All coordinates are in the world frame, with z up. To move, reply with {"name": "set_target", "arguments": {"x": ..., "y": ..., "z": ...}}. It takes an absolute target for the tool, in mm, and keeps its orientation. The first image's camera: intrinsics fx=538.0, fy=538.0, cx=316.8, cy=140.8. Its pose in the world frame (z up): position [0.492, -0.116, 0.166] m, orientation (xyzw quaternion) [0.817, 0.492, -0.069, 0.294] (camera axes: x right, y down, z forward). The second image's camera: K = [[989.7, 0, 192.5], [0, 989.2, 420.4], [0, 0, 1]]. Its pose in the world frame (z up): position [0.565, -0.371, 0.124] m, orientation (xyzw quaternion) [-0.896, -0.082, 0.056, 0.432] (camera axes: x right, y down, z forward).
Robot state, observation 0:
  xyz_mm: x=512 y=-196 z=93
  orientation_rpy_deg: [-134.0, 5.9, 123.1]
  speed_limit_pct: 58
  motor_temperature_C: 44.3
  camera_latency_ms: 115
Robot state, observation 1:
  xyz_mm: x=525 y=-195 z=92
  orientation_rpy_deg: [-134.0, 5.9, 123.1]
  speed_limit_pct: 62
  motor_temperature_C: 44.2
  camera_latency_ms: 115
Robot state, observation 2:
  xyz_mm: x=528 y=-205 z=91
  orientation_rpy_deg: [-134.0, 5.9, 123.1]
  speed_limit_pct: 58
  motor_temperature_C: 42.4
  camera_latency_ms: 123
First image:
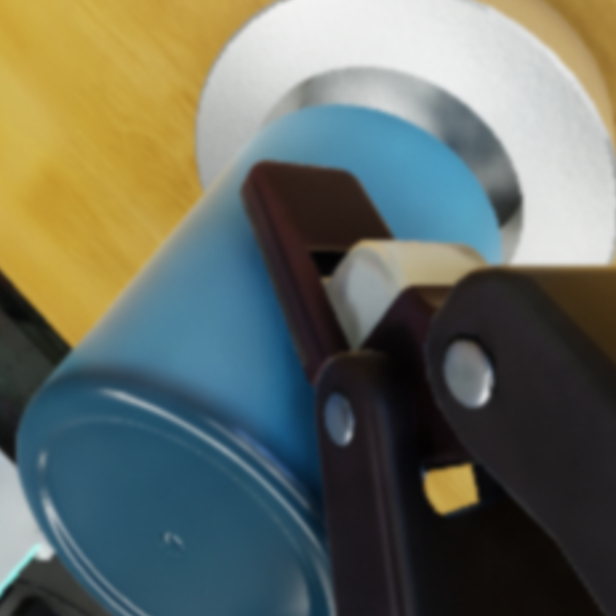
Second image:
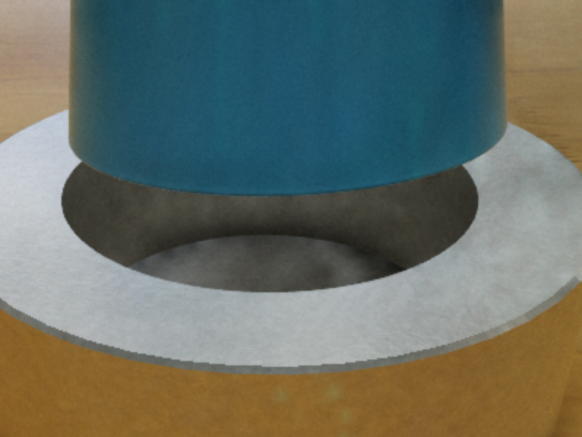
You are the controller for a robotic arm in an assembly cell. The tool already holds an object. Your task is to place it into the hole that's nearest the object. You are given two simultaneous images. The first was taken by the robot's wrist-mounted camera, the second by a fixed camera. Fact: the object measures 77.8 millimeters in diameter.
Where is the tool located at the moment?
x=528 y=-205 z=91
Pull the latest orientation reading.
[-134.0, 5.9, 123.1]
